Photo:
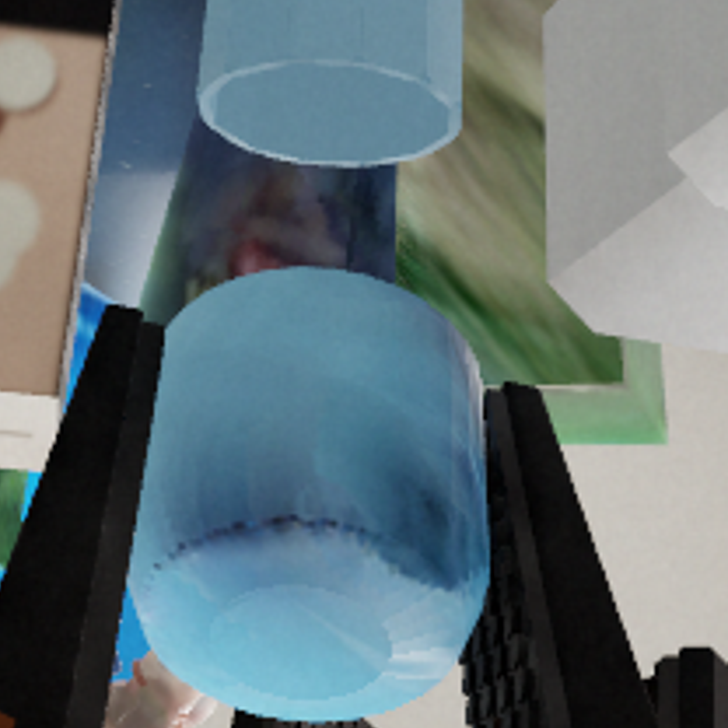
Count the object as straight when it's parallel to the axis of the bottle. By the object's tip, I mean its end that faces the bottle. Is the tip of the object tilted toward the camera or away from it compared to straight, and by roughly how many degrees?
Away from the camera, 28°

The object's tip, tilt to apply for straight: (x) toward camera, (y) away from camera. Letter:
x

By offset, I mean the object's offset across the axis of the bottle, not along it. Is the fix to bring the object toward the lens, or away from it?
Toward the lens, 8.7 mm.
